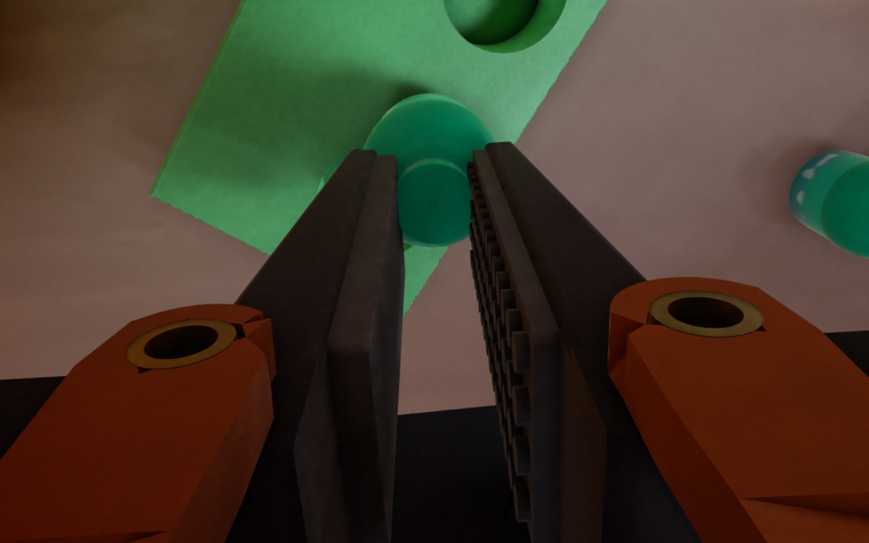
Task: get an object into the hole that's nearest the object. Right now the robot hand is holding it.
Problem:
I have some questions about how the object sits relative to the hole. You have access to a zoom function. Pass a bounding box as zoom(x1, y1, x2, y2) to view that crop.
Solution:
zoom(210, 0, 660, 450)
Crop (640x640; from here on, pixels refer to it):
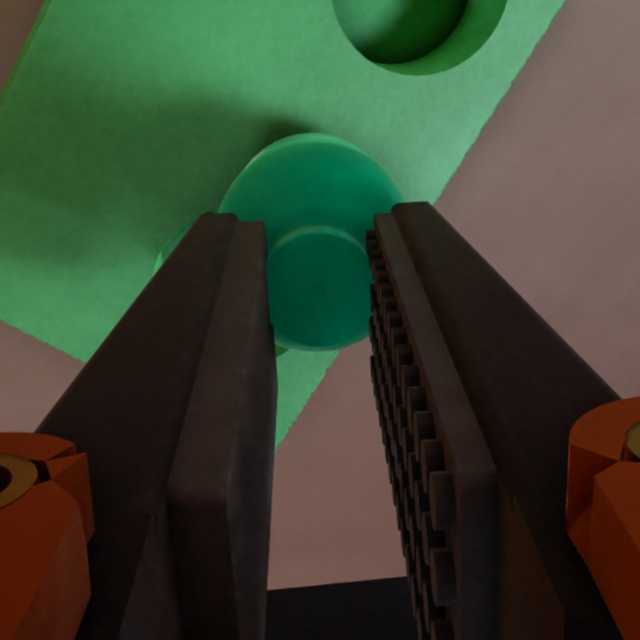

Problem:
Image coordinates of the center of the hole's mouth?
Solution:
(235, 290)

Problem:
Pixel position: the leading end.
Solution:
(312, 215)

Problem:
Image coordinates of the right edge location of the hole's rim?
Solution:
(318, 288)

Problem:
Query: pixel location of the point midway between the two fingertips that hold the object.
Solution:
(320, 309)

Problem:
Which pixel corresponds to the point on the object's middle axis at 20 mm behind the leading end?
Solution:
(314, 246)

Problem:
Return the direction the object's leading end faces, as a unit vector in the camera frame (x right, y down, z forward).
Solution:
[-0.03, -0.36, 0.93]

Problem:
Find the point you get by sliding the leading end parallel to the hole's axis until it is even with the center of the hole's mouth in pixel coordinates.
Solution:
(306, 201)

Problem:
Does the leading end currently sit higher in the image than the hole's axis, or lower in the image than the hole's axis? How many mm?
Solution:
higher, 14.0 mm

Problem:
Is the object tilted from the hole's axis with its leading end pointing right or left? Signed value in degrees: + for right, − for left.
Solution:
4

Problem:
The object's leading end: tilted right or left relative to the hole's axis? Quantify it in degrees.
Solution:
right, 4°

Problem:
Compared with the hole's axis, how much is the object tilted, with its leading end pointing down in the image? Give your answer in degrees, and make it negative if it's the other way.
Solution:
1
